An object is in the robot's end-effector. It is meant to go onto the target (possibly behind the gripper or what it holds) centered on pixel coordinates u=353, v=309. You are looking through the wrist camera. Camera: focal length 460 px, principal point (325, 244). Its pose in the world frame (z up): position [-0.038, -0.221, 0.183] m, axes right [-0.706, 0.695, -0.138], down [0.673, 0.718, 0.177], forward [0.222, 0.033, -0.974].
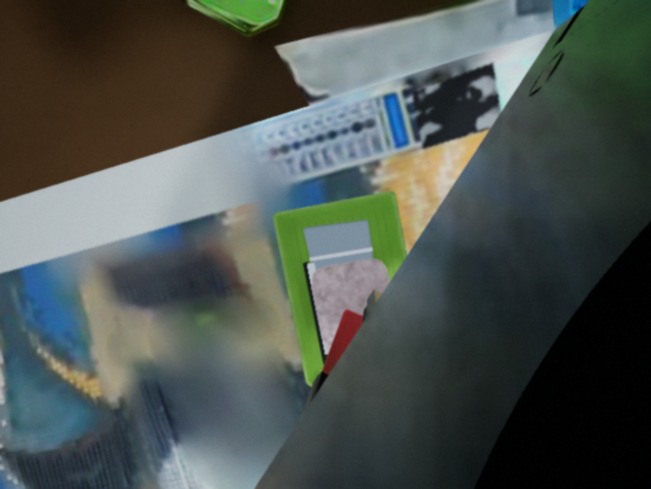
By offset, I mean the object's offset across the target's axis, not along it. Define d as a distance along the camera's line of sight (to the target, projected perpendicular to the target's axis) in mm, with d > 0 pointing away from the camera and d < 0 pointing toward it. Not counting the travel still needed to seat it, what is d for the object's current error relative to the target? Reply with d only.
1.9
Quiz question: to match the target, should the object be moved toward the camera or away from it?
Toward it
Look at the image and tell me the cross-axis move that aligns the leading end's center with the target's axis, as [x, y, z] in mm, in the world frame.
[3.1, -7.4, 0.0]
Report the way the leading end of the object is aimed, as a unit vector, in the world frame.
[0.02, 0.02, -1.00]
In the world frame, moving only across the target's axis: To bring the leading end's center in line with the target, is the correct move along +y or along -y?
-y
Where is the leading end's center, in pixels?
(368, 354)
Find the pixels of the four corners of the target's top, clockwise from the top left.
(311, 274), (382, 263), (396, 343), (326, 352)
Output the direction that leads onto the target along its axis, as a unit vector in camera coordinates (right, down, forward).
[0.14, -0.18, 0.97]
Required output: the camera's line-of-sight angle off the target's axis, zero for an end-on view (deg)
18.7 deg
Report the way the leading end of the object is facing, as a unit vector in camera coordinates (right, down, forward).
[0.14, -0.15, 0.98]
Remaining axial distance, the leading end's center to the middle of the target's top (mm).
34.8 mm
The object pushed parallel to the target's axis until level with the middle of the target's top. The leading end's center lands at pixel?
(372, 317)
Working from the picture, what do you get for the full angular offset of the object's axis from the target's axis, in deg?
1.4 deg
